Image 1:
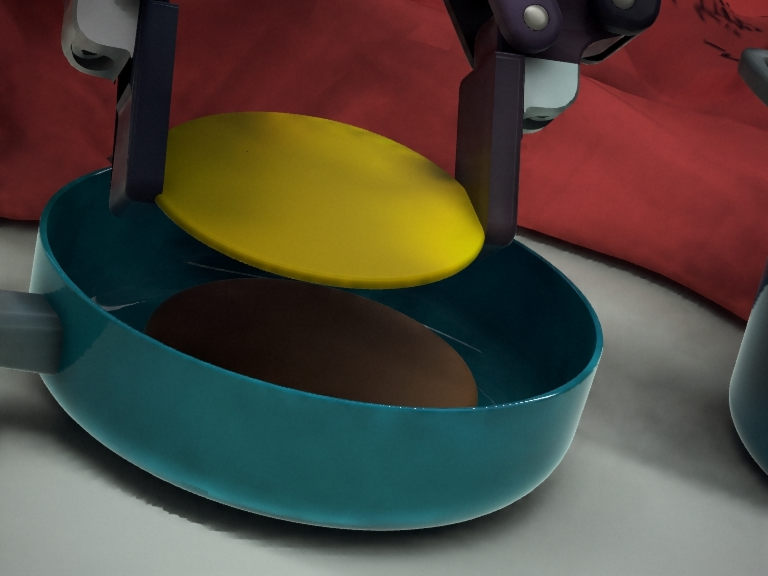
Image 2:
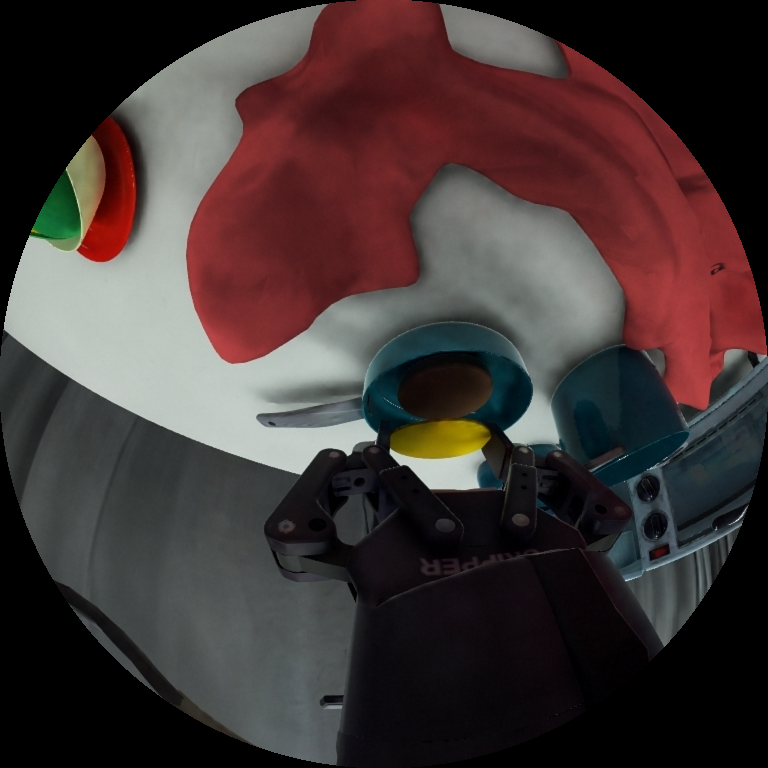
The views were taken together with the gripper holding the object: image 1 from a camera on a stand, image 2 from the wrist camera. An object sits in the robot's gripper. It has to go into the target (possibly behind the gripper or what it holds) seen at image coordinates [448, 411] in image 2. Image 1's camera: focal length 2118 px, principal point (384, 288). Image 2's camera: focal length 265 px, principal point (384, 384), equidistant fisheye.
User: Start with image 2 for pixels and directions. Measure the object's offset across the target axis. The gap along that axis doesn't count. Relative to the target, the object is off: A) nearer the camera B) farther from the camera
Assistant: B
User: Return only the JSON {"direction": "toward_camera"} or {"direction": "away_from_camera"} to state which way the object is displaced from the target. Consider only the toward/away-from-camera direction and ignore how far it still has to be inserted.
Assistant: {"direction": "away_from_camera"}
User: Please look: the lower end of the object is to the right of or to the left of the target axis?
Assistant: left
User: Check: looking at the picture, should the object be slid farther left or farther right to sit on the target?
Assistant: Farther right
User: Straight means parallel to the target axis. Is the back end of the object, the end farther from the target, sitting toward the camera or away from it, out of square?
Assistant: Away from it
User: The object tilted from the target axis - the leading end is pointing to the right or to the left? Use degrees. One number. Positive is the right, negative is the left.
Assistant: 2
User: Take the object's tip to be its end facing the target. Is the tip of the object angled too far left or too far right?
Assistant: Too far right
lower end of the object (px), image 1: (314, 200)
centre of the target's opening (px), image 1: (324, 273)
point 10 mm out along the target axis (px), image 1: (335, 227)
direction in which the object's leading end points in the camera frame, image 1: [-0.23, 0.85, 0.47]
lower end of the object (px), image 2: (438, 439)
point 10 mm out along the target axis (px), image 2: (450, 425)
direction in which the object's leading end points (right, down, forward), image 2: [0.04, -0.83, 0.55]
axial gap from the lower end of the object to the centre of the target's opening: 17 mm
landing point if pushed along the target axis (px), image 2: (437, 416)
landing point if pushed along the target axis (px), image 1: (295, 281)
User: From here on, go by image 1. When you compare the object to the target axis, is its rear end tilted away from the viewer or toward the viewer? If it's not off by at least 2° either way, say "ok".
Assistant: toward
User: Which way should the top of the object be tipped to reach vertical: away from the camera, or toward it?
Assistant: away
